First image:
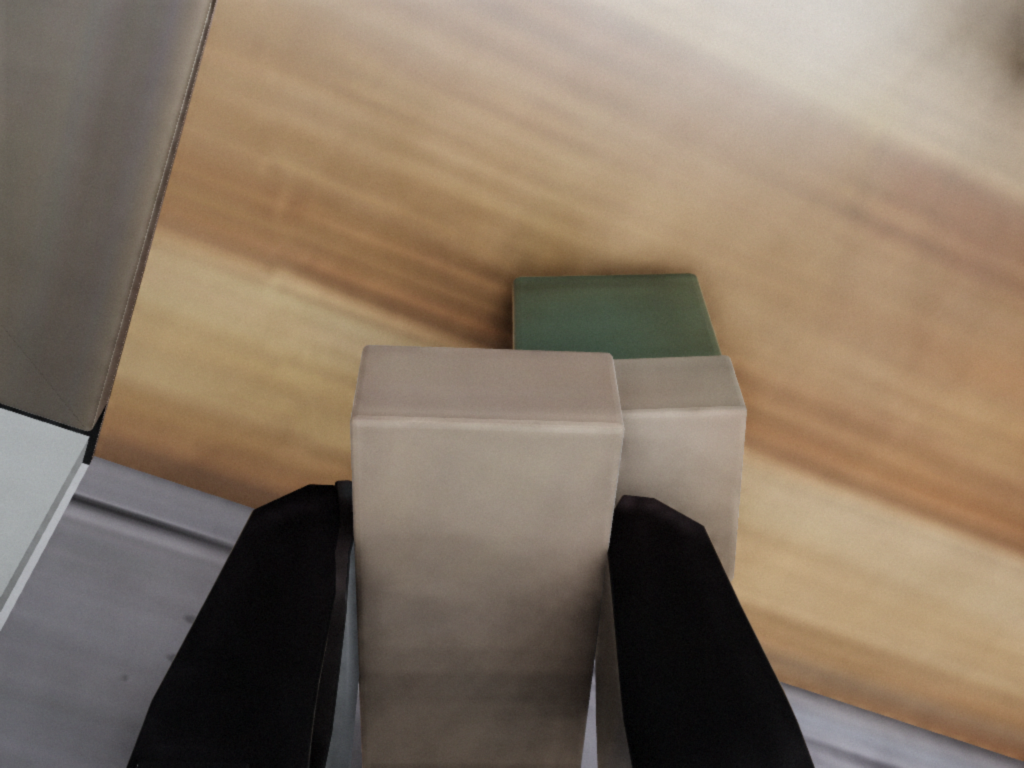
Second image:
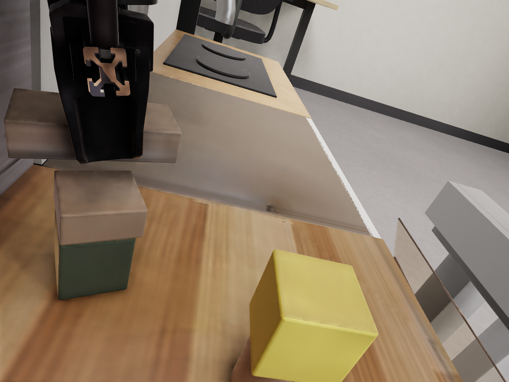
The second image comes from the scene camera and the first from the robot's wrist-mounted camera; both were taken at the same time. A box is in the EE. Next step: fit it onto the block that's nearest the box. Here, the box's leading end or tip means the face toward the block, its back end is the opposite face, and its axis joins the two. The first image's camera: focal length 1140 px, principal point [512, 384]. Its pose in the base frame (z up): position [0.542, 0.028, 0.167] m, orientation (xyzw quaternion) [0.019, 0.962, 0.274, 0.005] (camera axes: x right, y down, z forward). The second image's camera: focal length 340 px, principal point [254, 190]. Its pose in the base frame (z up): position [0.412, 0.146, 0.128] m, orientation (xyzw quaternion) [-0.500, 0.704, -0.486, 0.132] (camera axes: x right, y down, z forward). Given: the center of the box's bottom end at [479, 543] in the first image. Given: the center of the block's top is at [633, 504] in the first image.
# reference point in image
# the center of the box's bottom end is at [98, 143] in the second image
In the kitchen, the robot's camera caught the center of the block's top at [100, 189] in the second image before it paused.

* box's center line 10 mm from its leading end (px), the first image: [478, 599]
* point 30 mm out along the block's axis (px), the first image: [657, 669]
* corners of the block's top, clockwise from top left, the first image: [519, 415], [751, 407], [736, 585], [526, 591]
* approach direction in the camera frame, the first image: [0.00, -0.53, 0.85]
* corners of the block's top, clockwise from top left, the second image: [53, 169], [132, 169], [149, 210], [59, 215]
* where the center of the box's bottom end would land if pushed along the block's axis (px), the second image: [97, 162]
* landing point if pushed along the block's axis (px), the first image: [481, 499]
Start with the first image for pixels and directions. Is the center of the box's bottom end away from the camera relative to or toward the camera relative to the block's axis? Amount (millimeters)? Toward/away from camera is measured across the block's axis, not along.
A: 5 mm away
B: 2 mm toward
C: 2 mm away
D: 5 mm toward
B
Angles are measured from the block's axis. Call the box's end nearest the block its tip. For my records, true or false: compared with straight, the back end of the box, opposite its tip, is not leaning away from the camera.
False
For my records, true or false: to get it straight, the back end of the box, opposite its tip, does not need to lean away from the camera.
True
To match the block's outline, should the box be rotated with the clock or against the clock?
against
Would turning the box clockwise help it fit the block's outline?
No.
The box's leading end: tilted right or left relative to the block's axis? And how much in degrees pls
left, 1 degree
